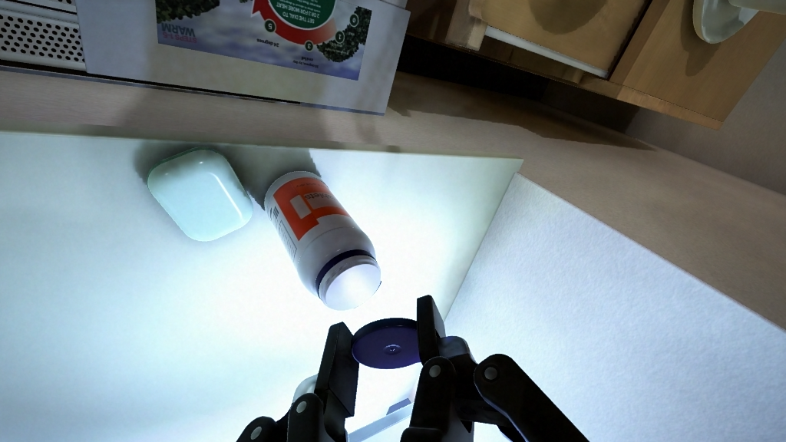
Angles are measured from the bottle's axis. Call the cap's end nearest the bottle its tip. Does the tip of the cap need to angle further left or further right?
Further left
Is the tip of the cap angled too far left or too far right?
Too far right
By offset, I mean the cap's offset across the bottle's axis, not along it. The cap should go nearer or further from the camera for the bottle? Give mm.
Further, 4 mm.
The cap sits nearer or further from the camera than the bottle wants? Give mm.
Nearer, 4 mm.
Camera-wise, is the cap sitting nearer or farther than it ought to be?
nearer
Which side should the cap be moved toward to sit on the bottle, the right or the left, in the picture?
left
